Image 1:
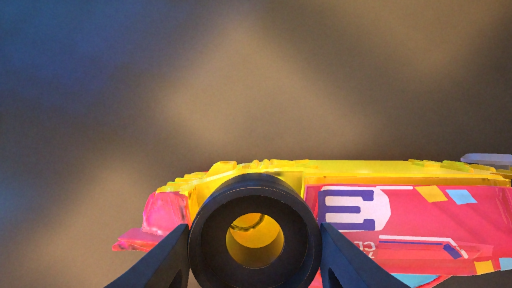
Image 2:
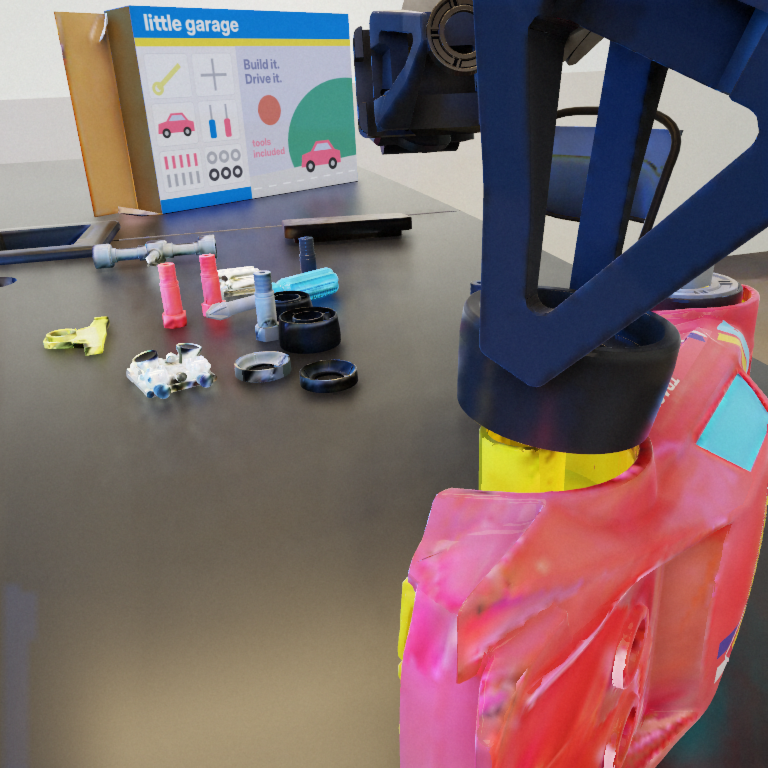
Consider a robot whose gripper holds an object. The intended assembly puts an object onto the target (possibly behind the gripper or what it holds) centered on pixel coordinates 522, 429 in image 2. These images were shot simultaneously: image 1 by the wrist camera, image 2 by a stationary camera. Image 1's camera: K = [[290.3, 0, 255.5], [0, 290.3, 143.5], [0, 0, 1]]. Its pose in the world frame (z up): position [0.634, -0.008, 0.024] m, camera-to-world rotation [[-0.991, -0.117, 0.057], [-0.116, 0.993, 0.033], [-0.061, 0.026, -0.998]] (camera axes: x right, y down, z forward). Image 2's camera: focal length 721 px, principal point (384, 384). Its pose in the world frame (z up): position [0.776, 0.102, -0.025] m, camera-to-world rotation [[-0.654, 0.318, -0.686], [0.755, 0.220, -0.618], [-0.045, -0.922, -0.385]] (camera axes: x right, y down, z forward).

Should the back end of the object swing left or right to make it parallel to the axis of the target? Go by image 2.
left
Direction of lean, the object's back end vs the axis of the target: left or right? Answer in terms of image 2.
right
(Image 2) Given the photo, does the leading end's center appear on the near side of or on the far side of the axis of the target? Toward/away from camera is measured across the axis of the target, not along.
far side
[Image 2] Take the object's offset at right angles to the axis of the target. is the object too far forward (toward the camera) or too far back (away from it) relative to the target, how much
too far back, 3 mm
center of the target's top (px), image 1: (243, 209)
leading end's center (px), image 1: (254, 223)
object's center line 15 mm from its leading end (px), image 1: (254, 240)
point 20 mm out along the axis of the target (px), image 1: (237, 223)
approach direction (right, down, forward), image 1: [0.06, -0.03, 1.00]
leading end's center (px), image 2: (551, 408)
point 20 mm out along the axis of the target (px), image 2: (525, 348)
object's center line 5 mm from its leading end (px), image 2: (555, 388)
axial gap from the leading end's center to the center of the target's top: 0.004 m
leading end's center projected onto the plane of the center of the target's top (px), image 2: (550, 425)
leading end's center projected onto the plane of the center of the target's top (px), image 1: (255, 220)
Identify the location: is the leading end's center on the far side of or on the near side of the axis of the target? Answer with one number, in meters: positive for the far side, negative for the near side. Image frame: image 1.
0.003
